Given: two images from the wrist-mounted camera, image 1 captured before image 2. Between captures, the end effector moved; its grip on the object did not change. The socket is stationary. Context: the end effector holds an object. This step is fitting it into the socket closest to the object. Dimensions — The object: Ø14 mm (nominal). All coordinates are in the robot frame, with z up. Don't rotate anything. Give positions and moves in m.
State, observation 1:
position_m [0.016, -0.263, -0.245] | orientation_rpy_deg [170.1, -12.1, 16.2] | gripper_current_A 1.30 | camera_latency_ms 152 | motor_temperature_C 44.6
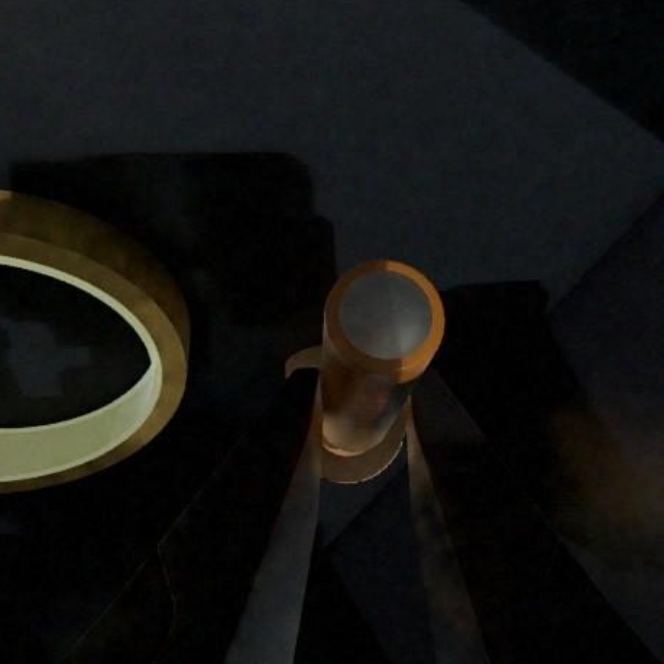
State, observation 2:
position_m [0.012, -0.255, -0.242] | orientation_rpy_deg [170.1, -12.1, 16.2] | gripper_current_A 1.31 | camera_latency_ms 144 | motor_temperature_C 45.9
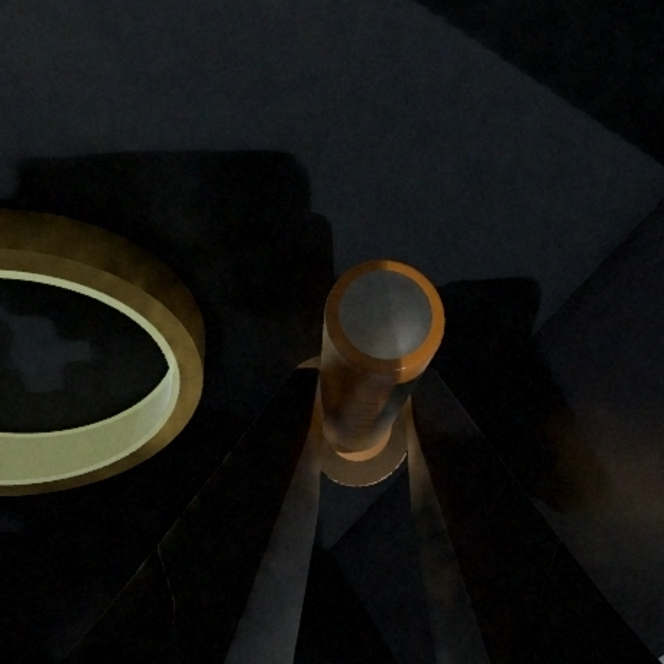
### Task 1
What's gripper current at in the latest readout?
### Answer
1.31 A

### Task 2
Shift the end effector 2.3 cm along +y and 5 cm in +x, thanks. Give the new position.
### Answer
[0.062, -0.232, -0.242]
